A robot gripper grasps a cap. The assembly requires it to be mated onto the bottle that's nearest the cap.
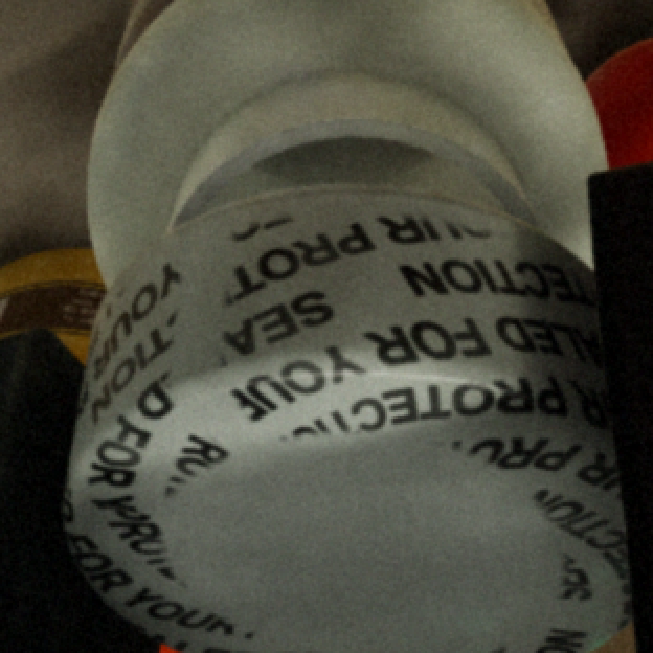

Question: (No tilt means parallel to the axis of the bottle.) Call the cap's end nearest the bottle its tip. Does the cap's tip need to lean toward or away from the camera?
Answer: It needs to lean away from the camera.

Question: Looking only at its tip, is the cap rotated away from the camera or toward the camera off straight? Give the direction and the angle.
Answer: Toward the camera, 25.8°

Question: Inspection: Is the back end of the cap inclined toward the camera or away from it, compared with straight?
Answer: The back end is inclined 25.8° away from the camera.

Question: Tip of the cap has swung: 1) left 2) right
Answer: 2

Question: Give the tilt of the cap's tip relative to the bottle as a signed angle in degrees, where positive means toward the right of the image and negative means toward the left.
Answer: +3.2°

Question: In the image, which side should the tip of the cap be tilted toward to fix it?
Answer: Left

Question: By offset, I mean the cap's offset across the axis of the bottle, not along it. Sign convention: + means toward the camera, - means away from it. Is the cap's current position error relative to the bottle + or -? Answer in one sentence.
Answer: The error is +.

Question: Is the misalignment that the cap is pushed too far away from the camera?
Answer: No

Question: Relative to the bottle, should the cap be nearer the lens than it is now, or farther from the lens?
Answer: Farther
